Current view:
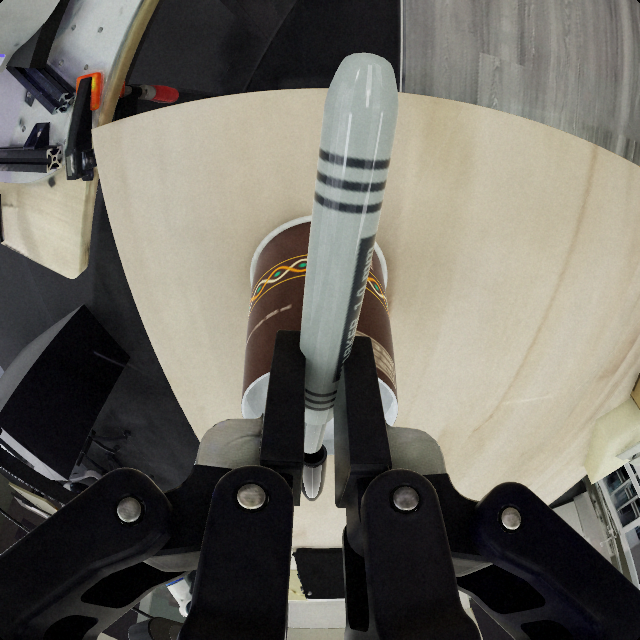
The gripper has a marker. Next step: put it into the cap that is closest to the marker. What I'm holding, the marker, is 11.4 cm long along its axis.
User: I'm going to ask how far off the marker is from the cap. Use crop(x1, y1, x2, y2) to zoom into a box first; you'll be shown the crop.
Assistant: crop(230, 360, 370, 500)
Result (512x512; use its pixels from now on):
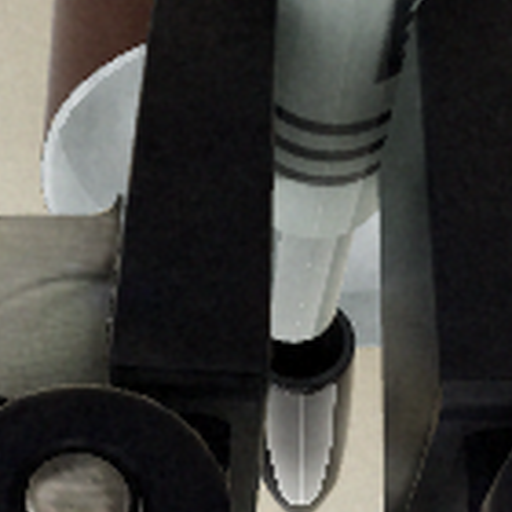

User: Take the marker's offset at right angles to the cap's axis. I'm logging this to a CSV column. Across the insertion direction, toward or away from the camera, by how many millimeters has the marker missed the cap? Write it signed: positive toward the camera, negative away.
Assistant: 3.1

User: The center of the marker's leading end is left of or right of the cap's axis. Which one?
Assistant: Left

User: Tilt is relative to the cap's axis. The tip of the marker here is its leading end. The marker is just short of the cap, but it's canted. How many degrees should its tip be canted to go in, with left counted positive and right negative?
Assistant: -4°

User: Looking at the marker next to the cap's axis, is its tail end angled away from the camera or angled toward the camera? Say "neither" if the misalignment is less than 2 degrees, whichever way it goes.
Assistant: Toward

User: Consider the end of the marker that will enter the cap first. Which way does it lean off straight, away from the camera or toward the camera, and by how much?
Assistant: Away from the camera, 7°
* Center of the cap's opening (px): (299, 339)
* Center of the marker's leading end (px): (292, 302)
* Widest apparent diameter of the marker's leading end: 88 px
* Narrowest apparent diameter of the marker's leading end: 77 px
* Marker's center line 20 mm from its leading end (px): (307, 211)
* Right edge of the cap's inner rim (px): (345, 338)
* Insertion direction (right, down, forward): [-0.02, 0.81, 0.59]
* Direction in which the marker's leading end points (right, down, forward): [-0.09, 0.73, 0.68]
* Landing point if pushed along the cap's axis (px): (292, 363)
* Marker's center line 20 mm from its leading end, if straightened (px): (290, 186)
